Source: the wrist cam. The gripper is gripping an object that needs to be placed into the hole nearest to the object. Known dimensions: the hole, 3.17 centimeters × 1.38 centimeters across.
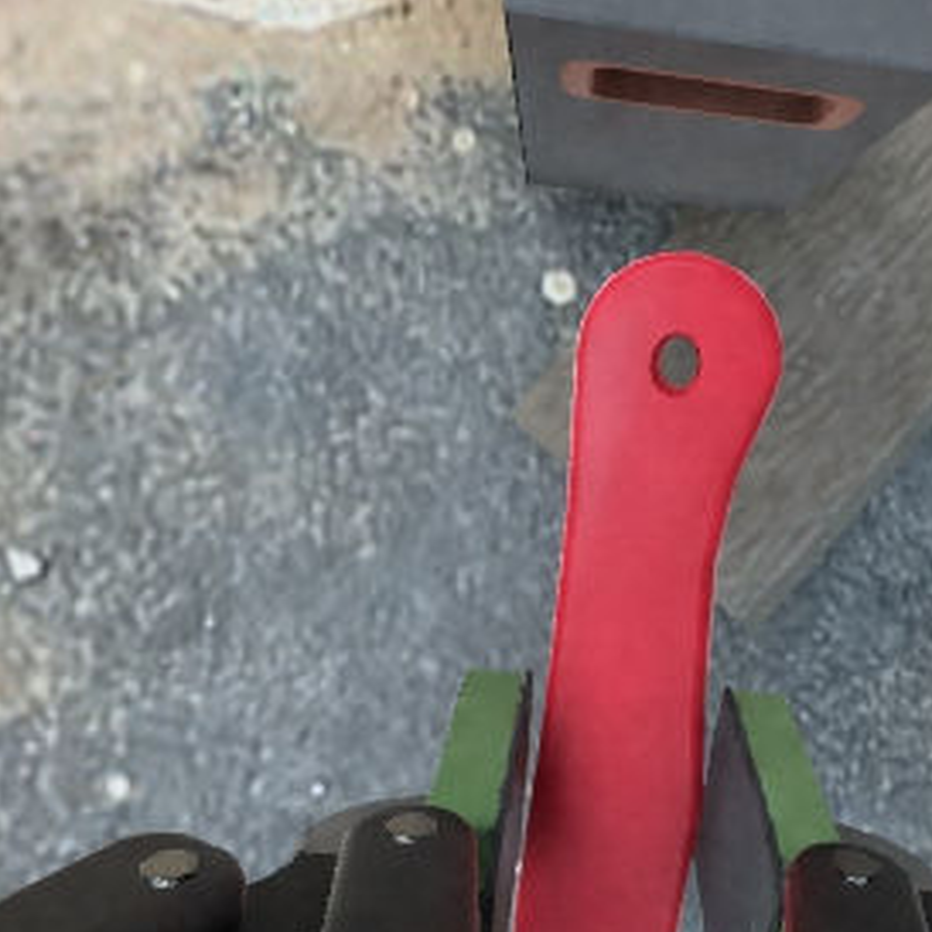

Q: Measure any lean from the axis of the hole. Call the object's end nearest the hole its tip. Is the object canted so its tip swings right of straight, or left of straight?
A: Right
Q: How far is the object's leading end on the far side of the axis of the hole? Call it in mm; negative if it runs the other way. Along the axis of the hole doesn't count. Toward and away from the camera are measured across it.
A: -2.8
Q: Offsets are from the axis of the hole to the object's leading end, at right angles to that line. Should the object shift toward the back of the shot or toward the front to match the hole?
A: Toward the back
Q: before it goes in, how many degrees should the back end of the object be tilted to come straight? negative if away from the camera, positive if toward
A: +6°
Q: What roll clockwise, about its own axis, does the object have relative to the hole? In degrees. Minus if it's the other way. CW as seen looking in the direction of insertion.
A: -12
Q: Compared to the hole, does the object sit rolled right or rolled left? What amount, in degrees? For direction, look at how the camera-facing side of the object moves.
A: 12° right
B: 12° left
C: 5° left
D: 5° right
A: B
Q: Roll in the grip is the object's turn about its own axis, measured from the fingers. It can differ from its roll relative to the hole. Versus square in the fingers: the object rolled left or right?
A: left
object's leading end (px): [695, 253]
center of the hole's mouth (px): [710, 97]
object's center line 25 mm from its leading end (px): [668, 448]
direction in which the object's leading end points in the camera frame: [0.14, -0.99, -0.06]
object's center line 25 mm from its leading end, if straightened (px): [674, 451]
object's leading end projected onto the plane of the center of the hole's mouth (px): [712, 91]
